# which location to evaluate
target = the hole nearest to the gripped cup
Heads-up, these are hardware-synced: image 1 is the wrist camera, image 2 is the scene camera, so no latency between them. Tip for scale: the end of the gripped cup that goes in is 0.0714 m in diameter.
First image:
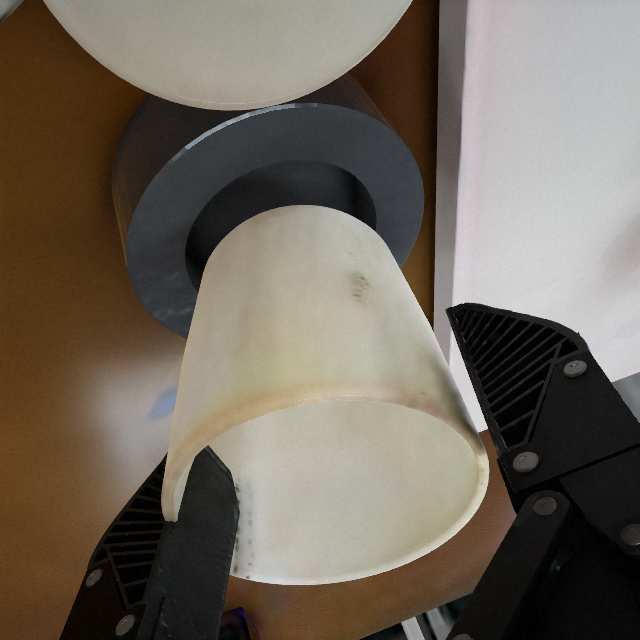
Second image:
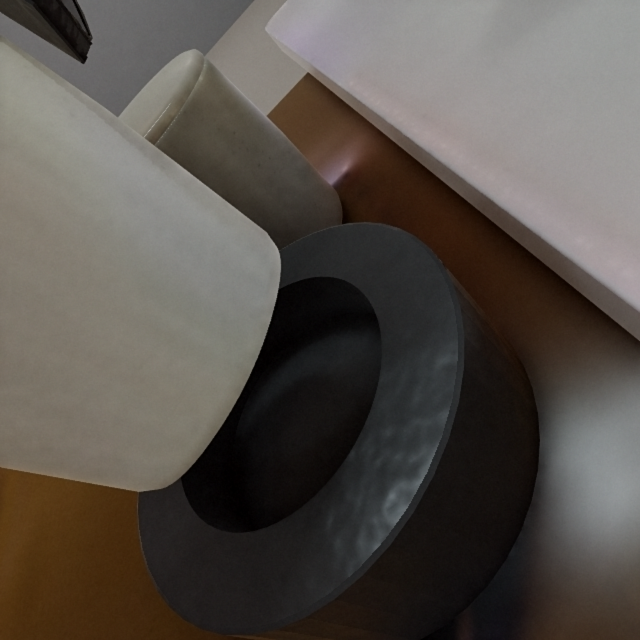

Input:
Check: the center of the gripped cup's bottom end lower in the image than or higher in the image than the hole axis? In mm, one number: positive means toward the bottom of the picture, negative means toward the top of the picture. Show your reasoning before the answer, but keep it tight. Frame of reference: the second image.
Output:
Leading end at (212, 358), hole at (268, 389)
Gap along the axis ≈ 20.0 mm
Pushed straight in, it lands at (267, 391)
Its miss has a component of 2.0 px toward the bottom of the picture
Scale that way ≈ 3.7 px/mm
Offset = 2.0 / 3.7 = 0.5 mm
Answer: +0.5

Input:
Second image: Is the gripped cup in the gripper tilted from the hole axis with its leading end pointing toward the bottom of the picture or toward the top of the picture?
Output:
up

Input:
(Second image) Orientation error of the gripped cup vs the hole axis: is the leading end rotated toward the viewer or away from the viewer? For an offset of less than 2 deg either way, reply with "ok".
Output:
toward
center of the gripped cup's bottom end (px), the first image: (299, 282)
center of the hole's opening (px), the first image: (284, 246)
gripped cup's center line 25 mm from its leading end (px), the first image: (305, 329)
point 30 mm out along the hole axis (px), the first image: (309, 301)
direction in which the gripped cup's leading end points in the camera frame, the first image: [-0.10, -0.65, 0.75]
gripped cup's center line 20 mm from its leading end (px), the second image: (135, 324)
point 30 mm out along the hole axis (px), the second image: (181, 337)
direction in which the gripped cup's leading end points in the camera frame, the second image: [0.79, 0.44, 0.42]
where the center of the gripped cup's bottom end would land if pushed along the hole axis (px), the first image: (283, 247)
